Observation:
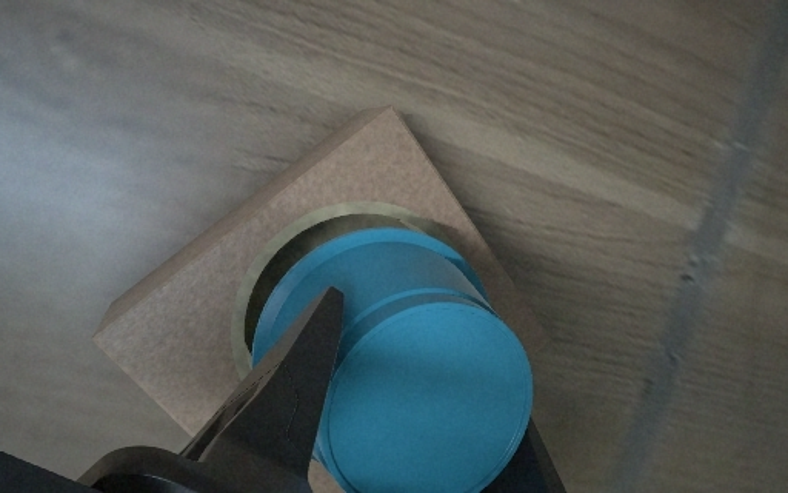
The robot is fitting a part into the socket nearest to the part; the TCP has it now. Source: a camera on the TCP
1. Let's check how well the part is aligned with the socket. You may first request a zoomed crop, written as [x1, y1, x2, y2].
[130, 63, 560, 493]
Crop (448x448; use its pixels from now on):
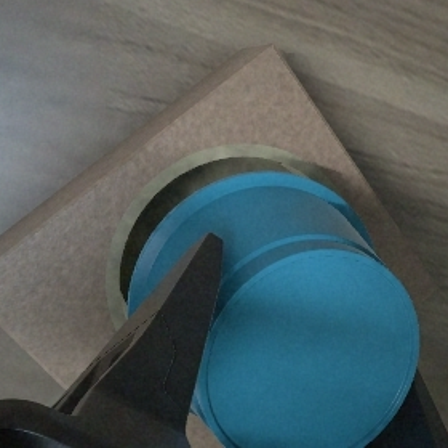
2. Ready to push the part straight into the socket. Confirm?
Yes. It's lined up and straight, so slide it straight in.
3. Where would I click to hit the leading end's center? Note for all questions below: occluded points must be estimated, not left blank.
(259, 298)
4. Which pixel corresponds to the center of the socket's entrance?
(240, 274)
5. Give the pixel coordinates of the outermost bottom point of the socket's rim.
(242, 383)
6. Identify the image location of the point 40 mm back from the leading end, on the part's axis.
(312, 359)
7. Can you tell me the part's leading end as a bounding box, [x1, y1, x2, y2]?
[127, 170, 374, 418]
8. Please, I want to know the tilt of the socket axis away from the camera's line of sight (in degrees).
23 degrees
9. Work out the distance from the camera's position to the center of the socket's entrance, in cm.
20.7 cm
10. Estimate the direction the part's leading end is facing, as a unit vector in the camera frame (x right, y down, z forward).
[-0.33, -0.19, 0.92]
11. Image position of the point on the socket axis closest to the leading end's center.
(262, 301)
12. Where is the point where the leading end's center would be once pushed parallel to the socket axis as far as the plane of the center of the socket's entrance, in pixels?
(237, 271)
